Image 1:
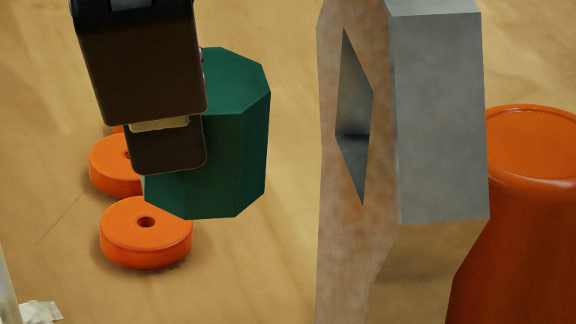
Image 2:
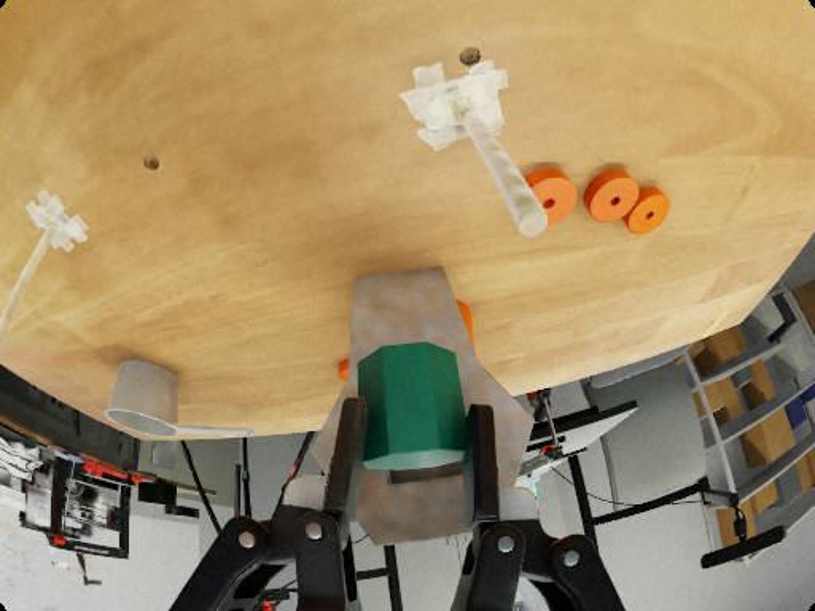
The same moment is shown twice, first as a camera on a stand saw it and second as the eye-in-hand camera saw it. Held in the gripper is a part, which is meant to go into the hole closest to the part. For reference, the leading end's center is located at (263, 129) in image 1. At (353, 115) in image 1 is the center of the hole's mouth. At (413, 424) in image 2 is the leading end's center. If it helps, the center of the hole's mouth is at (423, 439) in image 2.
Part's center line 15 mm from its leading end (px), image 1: (214, 132)
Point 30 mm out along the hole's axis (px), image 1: (258, 121)
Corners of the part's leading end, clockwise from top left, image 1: (261, 60), (272, 93), (265, 197), (254, 162)
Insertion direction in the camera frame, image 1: [0.98, -0.07, 0.18]
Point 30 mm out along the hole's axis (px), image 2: (422, 424)
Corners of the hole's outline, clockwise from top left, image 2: (379, 406), (456, 395), (471, 472), (387, 485)
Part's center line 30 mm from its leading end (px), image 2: (409, 402)
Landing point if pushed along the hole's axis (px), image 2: (415, 439)
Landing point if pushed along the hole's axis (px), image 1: (355, 123)

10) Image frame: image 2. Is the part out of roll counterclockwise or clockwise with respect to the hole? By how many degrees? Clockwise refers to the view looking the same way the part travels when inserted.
Clockwise, 2.1°

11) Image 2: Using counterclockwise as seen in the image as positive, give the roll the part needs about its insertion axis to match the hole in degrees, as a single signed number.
2.1

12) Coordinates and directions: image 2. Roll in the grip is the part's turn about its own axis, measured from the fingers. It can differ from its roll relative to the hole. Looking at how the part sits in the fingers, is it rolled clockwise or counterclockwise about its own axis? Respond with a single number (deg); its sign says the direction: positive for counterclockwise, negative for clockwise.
8.6

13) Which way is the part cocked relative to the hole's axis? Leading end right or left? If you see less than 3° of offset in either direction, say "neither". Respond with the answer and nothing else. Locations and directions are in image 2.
neither

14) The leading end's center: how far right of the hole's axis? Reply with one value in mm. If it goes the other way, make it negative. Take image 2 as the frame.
-3.9

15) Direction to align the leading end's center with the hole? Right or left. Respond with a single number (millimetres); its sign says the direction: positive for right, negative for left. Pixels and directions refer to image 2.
3.9
